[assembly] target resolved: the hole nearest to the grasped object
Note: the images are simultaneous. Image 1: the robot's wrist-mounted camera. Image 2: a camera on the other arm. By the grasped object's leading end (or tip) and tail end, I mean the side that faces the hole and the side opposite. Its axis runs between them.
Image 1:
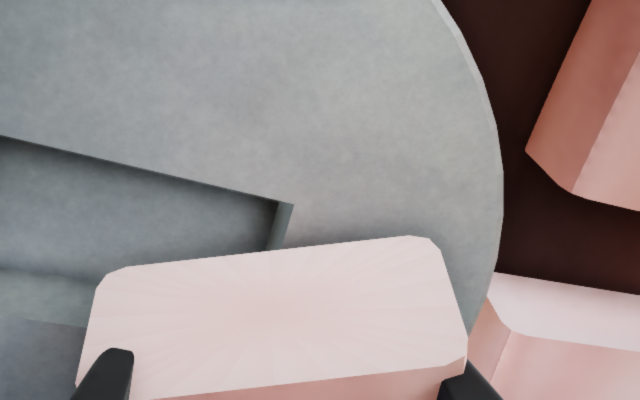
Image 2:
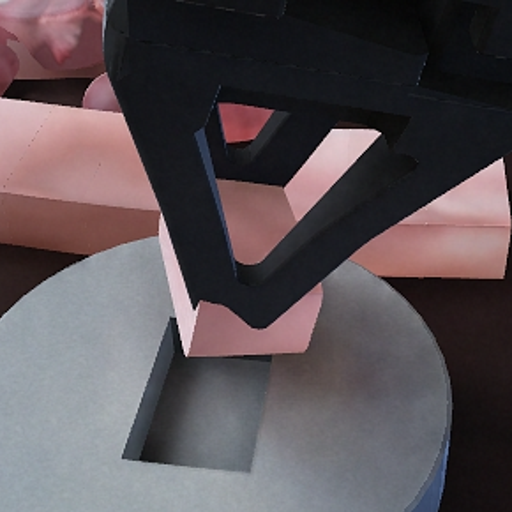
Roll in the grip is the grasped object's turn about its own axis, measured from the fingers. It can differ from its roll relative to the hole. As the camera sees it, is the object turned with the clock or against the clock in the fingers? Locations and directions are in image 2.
against
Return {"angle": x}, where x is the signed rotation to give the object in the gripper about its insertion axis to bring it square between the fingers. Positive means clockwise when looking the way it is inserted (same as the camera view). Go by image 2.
{"angle": 9}
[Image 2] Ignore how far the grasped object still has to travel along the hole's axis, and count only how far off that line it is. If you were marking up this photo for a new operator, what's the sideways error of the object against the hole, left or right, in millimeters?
Right, 6.0 mm
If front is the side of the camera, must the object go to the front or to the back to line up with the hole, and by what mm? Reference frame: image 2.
To the front, 20.2 mm.
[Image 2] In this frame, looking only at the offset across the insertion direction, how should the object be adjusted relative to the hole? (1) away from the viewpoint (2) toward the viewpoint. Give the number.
2
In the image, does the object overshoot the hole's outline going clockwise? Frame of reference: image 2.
No.
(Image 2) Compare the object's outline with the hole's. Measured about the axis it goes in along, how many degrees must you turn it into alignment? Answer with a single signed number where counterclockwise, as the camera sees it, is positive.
-23 degrees
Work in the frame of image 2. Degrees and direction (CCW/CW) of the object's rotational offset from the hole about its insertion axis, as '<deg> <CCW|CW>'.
23 CCW
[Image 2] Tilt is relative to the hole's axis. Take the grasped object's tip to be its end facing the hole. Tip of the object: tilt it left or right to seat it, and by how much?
Right by 13°
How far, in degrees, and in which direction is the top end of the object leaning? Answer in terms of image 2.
13° to the right
